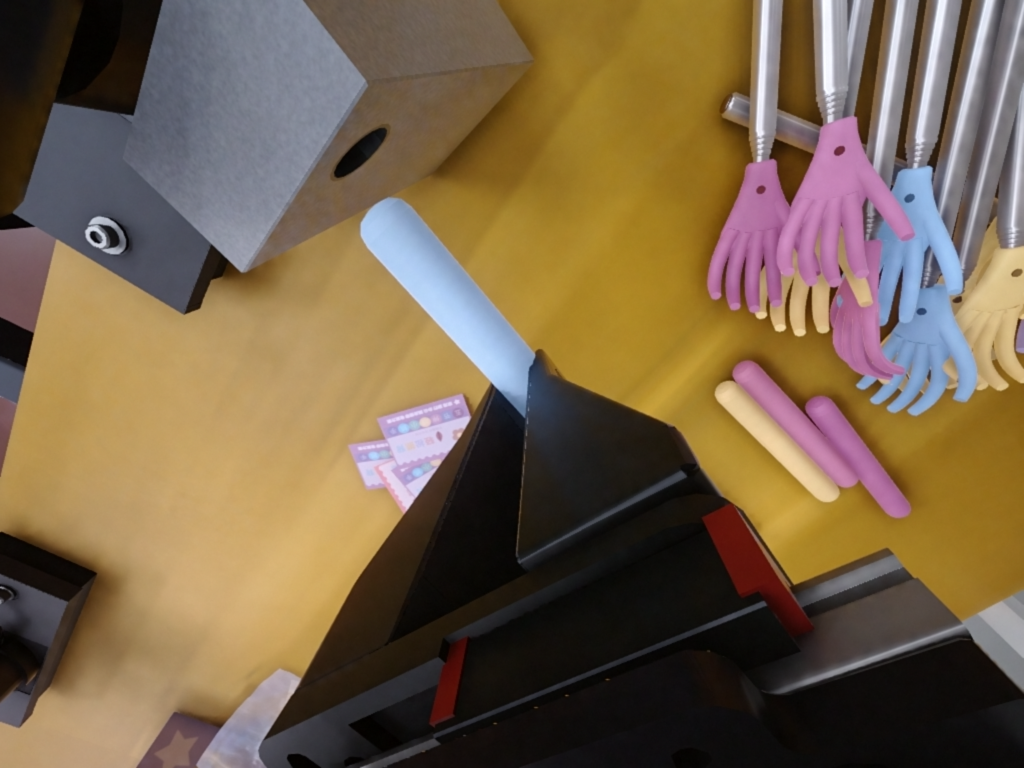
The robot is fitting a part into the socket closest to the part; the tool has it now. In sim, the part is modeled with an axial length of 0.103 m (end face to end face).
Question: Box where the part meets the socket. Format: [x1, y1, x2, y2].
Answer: [260, 70, 600, 410]
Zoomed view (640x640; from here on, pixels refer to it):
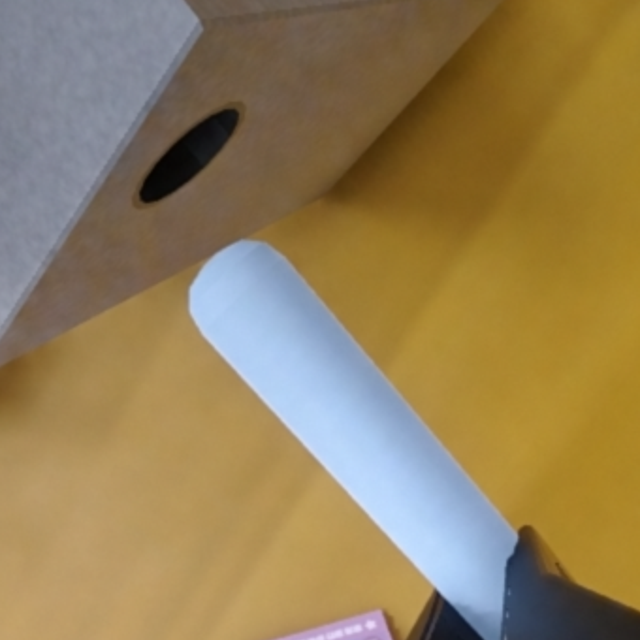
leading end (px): [212, 259]
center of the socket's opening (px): [189, 157]
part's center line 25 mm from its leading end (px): [356, 423]
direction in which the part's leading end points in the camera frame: [-0.62, -0.69, -0.37]
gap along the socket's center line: 12 mm
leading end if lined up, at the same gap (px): [257, 238]
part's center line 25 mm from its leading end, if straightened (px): [355, 424]
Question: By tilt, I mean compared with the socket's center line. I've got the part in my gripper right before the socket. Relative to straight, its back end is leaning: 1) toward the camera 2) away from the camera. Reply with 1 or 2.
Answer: 2
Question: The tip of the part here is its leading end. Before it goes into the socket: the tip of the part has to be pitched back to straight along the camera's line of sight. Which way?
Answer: Away from the lens
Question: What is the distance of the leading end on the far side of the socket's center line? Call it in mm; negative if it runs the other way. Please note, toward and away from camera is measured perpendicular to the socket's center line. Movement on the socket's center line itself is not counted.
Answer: -10
